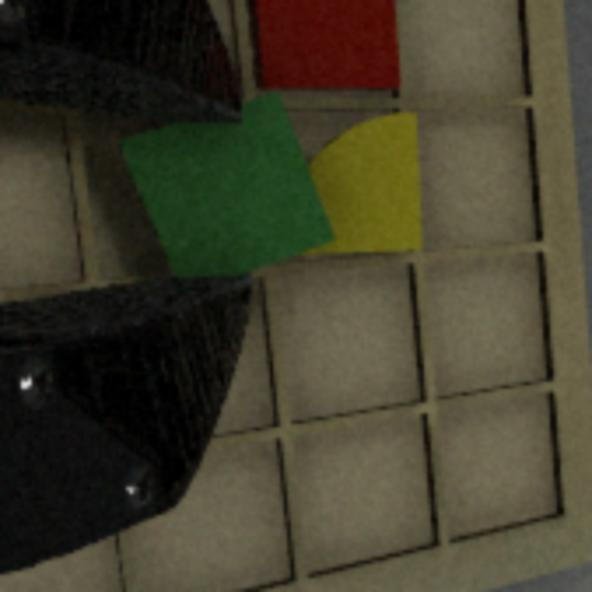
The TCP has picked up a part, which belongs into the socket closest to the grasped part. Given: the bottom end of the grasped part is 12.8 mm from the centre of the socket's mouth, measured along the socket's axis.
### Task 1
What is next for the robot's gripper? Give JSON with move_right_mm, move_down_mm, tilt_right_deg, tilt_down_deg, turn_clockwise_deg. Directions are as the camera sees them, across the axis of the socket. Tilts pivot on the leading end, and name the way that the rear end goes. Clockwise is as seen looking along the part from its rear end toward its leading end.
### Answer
{"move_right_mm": -5.7, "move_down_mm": -0.2, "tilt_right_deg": 9, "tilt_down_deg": -1, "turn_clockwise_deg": 16}

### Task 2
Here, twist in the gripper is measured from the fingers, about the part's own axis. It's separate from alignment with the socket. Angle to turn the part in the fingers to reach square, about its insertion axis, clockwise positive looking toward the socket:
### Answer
+18°

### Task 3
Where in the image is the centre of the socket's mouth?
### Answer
(174, 193)

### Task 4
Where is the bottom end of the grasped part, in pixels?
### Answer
(228, 193)

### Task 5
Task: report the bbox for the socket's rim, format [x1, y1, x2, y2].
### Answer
[77, 110, 263, 281]

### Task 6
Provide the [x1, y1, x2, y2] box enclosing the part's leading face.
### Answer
[117, 94, 330, 294]

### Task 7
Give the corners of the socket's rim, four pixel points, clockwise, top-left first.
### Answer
(77, 112), (247, 110), (263, 266), (97, 281)

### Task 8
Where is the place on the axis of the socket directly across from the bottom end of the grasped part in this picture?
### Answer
(193, 191)

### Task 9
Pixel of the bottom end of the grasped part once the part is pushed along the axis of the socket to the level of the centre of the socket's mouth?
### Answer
(208, 195)
